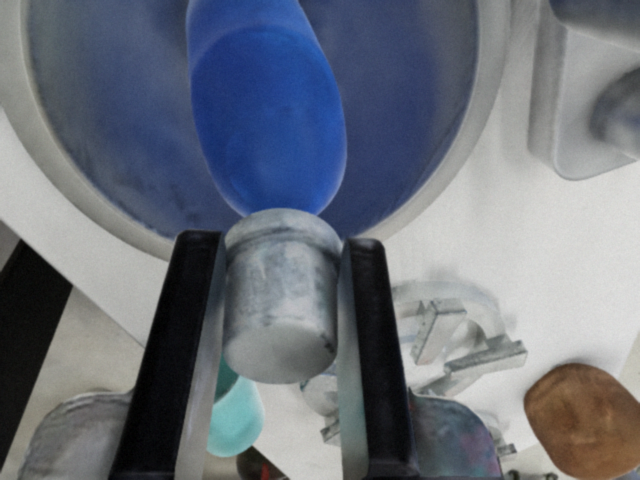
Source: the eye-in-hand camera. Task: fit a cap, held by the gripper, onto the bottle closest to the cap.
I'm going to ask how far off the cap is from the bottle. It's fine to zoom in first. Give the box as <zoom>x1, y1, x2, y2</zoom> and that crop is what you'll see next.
<zoom>130, 100, 450, 420</zoom>
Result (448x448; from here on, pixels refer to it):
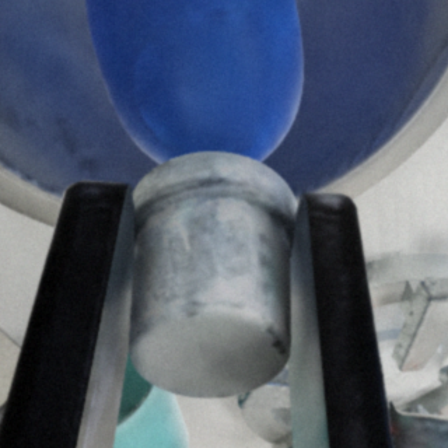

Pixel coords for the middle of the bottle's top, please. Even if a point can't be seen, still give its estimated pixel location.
(217, 124)

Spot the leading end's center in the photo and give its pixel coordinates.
(214, 218)

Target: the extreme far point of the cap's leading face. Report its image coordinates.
(226, 273)

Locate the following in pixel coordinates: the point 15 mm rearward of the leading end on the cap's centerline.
(212, 296)

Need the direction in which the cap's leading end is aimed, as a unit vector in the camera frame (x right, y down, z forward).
[-0.05, -0.65, 0.76]

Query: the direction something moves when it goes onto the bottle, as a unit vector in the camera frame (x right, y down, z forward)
[-0.19, -0.63, 0.75]

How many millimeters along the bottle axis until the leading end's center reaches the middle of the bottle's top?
20.9 mm

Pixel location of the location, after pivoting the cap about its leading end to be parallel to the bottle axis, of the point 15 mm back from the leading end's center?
(227, 294)

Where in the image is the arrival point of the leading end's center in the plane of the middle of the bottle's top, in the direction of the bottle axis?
(200, 140)

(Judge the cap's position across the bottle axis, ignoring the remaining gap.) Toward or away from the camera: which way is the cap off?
Away from the camera

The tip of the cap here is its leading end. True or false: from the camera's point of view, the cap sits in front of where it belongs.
False

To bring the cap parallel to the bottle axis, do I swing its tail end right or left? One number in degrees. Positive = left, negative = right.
-8
